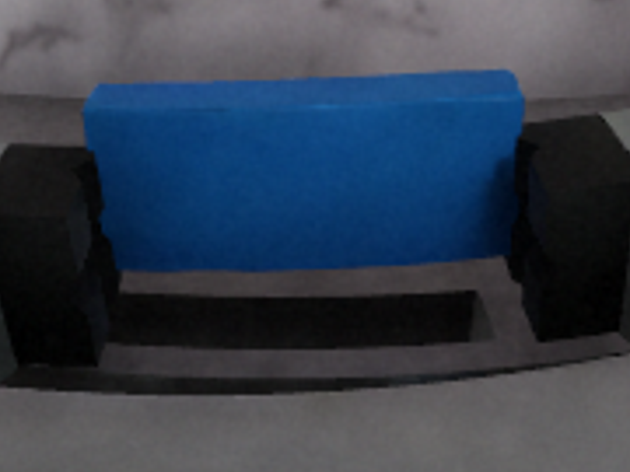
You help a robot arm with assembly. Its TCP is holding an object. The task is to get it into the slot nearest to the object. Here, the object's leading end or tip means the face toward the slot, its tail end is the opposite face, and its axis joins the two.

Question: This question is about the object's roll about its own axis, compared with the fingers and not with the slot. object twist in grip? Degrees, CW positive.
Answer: +2°
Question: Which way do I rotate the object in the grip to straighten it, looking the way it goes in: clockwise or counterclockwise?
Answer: counterclockwise
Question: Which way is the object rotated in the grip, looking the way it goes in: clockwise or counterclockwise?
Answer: clockwise
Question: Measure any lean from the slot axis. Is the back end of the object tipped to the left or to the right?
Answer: left
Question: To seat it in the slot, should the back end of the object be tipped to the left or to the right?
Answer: right
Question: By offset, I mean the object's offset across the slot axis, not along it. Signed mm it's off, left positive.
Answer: -2.2 mm
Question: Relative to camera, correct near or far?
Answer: Far
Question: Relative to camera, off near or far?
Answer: Near
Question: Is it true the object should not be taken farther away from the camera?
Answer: No
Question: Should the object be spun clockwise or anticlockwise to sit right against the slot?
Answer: anticlockwise
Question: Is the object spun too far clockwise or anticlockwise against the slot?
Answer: clockwise
